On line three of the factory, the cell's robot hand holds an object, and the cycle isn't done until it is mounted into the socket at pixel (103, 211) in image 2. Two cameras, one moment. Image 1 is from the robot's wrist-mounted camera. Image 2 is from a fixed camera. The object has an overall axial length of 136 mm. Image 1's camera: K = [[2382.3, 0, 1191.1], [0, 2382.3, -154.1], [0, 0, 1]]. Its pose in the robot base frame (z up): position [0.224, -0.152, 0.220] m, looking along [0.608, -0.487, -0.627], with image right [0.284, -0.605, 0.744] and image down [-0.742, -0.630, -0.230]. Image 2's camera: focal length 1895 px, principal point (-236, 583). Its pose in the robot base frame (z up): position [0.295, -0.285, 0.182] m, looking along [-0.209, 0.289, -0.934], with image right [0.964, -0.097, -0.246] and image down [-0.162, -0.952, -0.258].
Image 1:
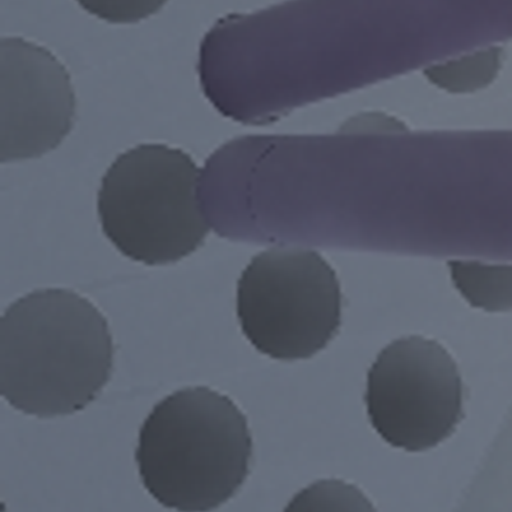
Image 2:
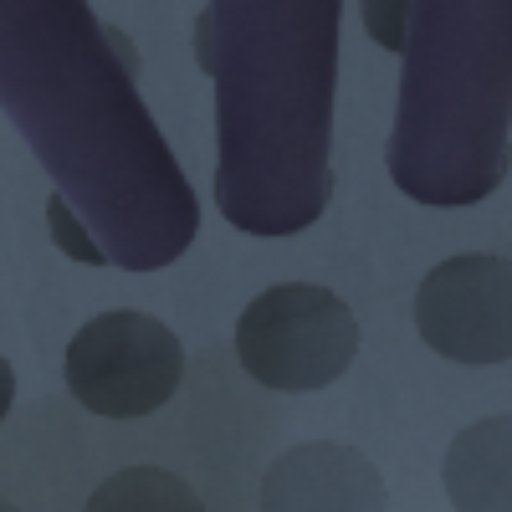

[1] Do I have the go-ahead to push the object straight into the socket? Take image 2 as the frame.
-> No. Tilt the object's tail end 12 degrees to the right, pivoting on its leading end. Shift the object 0.35 cm to the left and 0.40 cm away from the viewer. Then guide it straight in.
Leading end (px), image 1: (244, 189)
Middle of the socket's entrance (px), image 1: (159, 203)
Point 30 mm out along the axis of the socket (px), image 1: (358, 145)
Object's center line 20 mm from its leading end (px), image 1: (340, 192)
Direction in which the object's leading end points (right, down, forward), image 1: [-0.65, 0.10, 0.75]
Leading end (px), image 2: (150, 229)
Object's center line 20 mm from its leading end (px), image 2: (78, 113)
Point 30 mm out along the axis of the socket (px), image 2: (69, 18)
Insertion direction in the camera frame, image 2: [0.25, 0.26, 0.93]
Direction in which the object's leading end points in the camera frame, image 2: [0.44, 0.25, 0.86]
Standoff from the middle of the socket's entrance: 0.33 cm
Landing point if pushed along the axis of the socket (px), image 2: (153, 246)
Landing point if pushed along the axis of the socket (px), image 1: (223, 195)
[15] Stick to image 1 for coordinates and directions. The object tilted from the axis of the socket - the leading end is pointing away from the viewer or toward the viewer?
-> Away
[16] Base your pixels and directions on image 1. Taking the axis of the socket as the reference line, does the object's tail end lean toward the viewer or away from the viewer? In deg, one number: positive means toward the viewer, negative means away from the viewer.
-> 10
